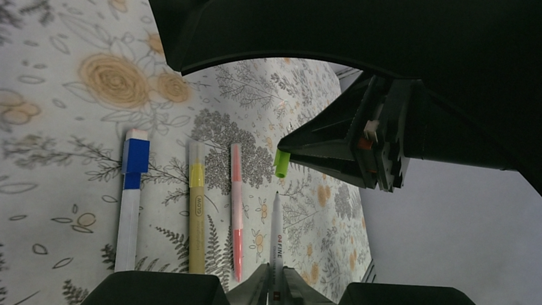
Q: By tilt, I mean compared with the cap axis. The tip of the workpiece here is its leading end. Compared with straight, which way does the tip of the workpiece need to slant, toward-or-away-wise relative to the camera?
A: Toward the camera

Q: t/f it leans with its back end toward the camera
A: true

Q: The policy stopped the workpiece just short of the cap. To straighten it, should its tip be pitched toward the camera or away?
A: Its tip should be pitched toward the camera.

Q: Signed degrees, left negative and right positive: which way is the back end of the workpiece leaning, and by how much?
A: +9°

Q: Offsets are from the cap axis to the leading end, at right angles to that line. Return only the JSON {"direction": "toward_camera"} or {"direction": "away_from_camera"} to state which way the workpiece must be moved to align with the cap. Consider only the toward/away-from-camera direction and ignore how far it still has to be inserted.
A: {"direction": "toward_camera"}

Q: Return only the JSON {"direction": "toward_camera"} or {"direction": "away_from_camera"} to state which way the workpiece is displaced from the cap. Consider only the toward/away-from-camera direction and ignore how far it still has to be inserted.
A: {"direction": "away_from_camera"}

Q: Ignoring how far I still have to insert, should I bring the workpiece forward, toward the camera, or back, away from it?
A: I should bring it forward.
